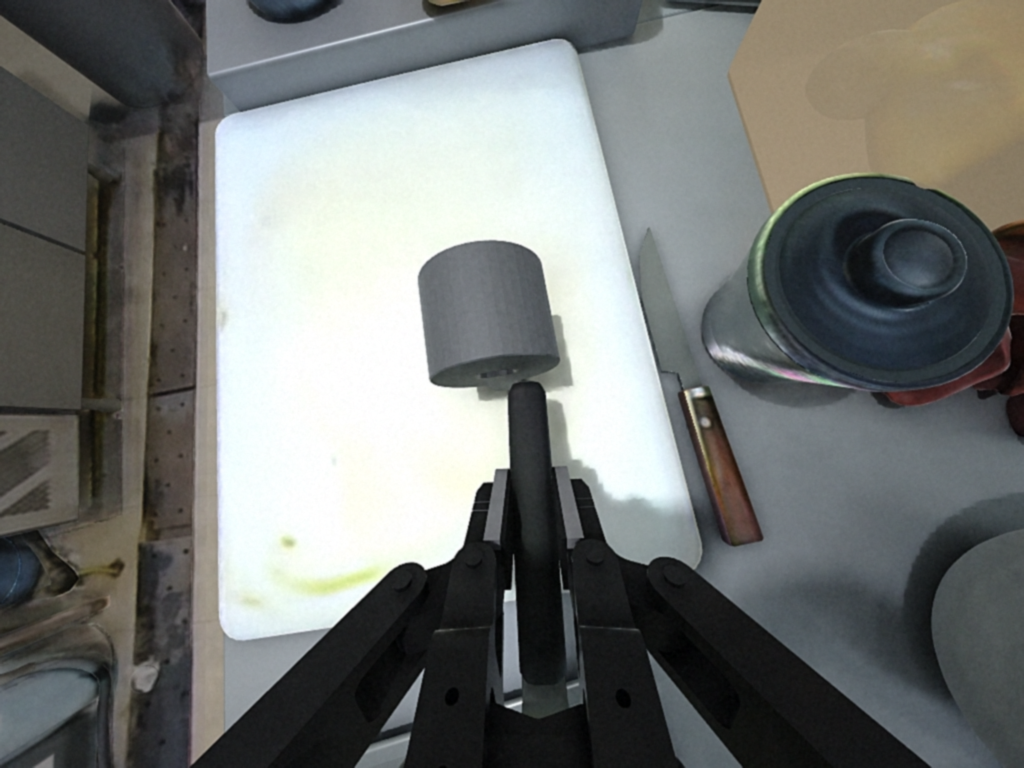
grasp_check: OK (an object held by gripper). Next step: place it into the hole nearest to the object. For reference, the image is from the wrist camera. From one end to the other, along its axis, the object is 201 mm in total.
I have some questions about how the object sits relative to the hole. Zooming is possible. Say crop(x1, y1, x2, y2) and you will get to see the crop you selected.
crop(380, 290, 640, 550)
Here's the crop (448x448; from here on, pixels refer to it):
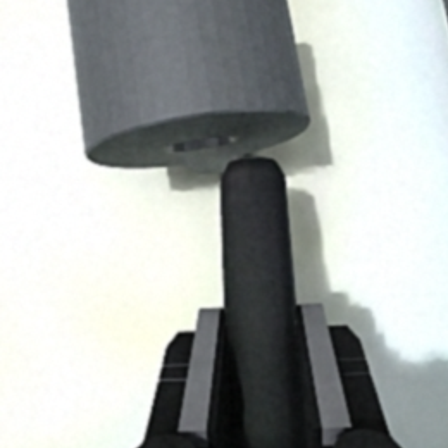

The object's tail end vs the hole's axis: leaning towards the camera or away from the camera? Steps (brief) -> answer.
If it were straight, the object would be seen about 81° from end-on
It's seen about 66° from end-on
Its tail end leans 81 - 66 = 15° towards the camera, so its leading end points away from the camera
Answer: towards

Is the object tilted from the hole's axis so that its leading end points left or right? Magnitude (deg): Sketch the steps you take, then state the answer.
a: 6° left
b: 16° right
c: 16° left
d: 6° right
Leading end at [251, 161]
50 mm back along its center line: [263, 364]
If it were straight, that would be at [284, 356]
The difference has a component of 23.4 px left
At about 4.21 px/mm, that's 23.4 / 4.21 = 5.6 mm
Its tail end leans asin(5.6 / 50) = 6° that way, so its leading end points right
Answer: d

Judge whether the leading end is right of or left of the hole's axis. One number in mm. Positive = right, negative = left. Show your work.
Leading end at [251, 161], hole at [200, 144]
Gap along the axis ≈ 7.4 mm
Pushed straight in, it lands at [246, 134]
Its miss has a component of 47.7 px right
Scale that way ≈ 3.7 px/mm
Offset = 47.7 / 3.7 = 12.9 mm
Answer: 12.9

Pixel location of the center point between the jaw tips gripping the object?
[263, 356]

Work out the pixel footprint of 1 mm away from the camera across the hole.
0.8

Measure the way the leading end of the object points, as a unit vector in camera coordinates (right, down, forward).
[-0.04, -0.91, 0.40]

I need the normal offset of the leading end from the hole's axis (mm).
13.2
